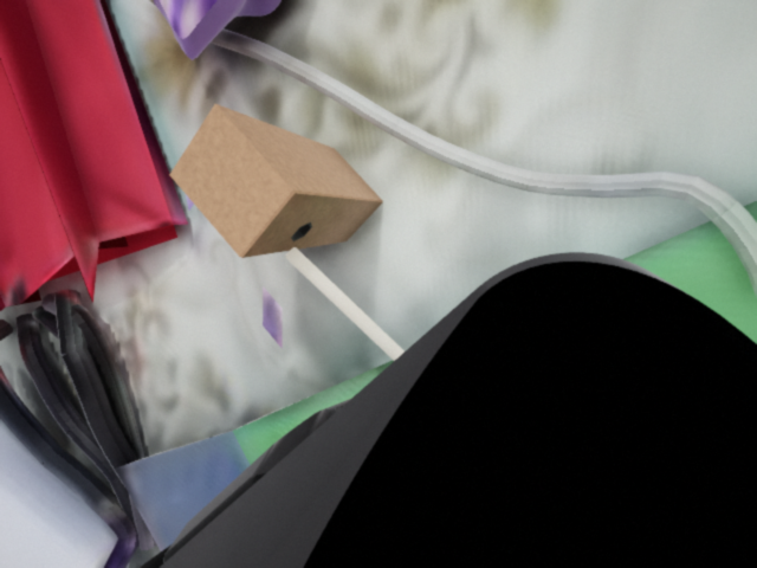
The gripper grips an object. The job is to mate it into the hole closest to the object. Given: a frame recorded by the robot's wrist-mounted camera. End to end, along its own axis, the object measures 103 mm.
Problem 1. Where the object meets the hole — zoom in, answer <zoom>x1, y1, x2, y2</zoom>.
<zoom>240, 180, 380, 320</zoom>
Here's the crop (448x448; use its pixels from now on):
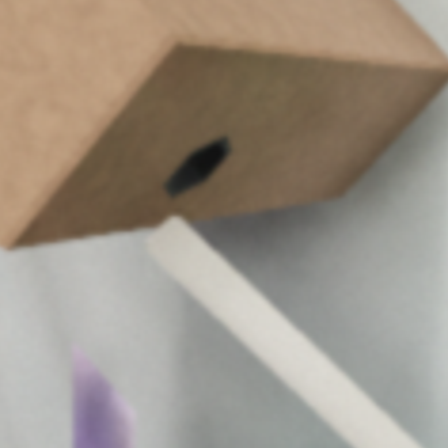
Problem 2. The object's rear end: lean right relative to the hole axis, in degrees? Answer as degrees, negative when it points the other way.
+5
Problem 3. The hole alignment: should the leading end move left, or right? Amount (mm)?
Right, 5.7 mm
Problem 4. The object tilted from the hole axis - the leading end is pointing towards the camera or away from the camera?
Towards
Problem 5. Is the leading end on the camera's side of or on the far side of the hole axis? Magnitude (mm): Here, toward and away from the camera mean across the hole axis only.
Far side, 0.6 mm
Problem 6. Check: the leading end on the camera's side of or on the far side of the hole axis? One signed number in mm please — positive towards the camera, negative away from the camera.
-0.6
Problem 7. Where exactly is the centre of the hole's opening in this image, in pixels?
(198, 167)
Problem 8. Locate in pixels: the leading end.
(159, 230)
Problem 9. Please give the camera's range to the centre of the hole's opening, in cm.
10.3 cm
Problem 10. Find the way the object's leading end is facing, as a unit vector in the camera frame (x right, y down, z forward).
[-0.72, -0.69, -0.08]
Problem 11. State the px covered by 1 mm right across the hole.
12.4
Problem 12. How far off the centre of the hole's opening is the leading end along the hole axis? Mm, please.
1.7 mm
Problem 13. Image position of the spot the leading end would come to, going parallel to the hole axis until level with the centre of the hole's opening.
(145, 215)
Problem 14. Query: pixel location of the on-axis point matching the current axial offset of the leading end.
(212, 182)
